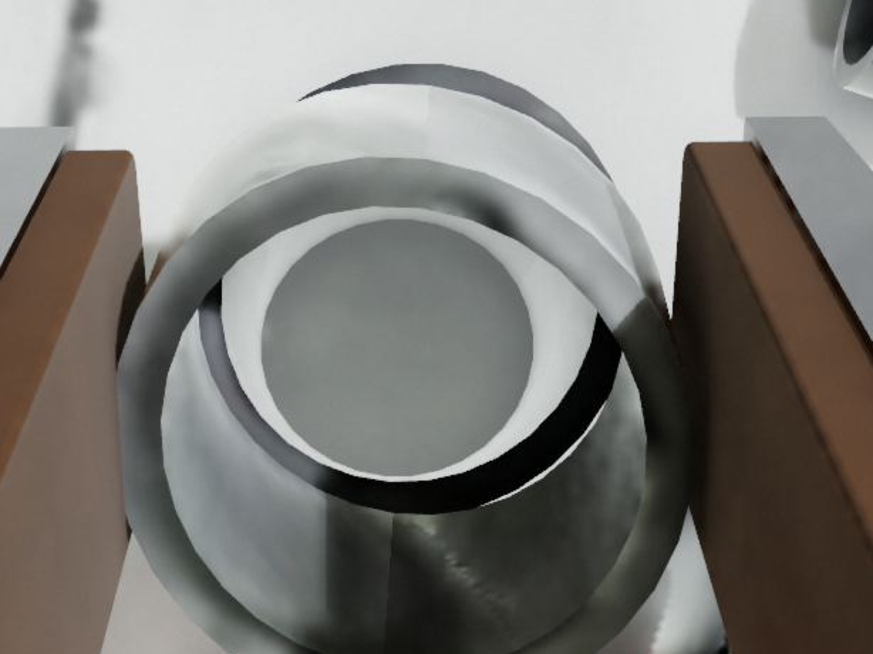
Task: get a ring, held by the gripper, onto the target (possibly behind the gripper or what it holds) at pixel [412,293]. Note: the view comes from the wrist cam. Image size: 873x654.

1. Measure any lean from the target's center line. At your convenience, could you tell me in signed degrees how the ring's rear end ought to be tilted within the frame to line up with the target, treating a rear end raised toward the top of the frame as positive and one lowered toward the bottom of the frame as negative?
+21°
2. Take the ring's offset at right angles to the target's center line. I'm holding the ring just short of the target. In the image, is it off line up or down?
down
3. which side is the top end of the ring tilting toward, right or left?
left
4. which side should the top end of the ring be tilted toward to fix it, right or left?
right
